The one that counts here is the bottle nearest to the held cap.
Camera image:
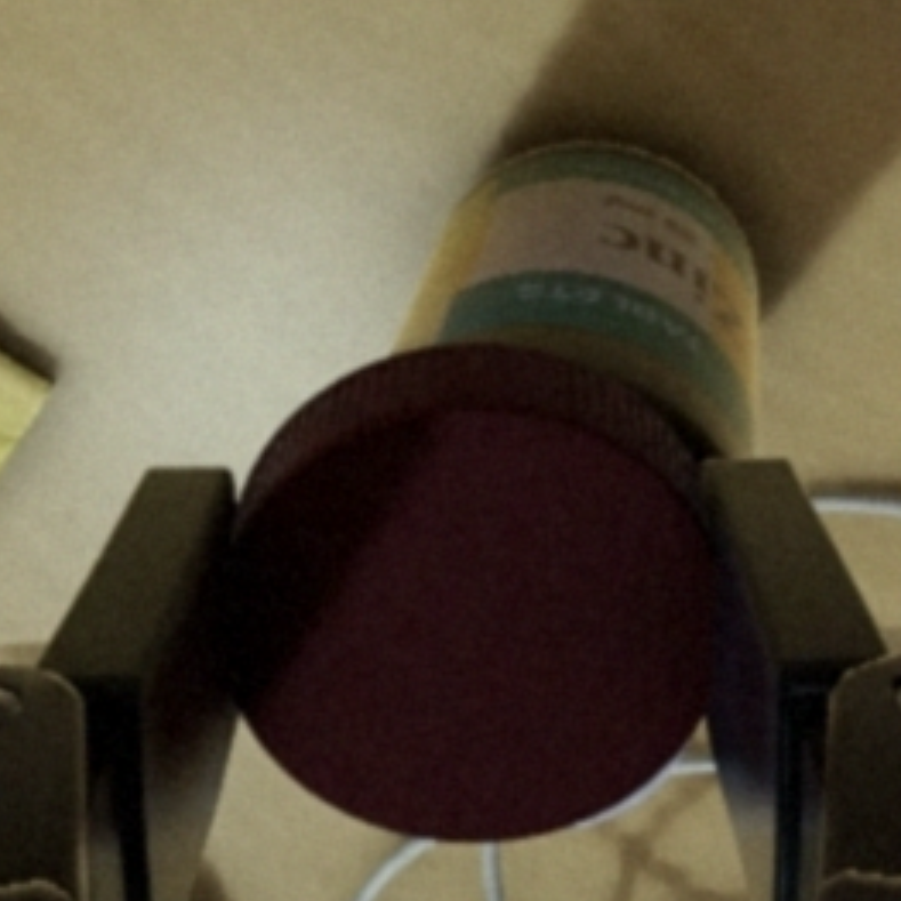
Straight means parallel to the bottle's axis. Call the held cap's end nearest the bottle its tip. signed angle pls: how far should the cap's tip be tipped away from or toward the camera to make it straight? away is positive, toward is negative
-6°
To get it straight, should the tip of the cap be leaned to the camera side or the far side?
Lean it 6° to the camera side.
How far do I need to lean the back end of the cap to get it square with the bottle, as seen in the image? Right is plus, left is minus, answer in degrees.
-8°
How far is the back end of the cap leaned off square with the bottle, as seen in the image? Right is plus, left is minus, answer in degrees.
8°
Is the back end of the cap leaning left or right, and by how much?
Right, 8°
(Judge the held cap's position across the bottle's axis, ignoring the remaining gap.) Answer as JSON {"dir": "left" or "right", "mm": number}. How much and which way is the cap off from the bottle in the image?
{"dir": "left", "mm": 5.8}
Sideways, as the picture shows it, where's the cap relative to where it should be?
Too far left
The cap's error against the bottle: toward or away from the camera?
Toward
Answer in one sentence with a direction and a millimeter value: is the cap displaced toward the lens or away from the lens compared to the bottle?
It is displaced 21.1 mm toward the lens.
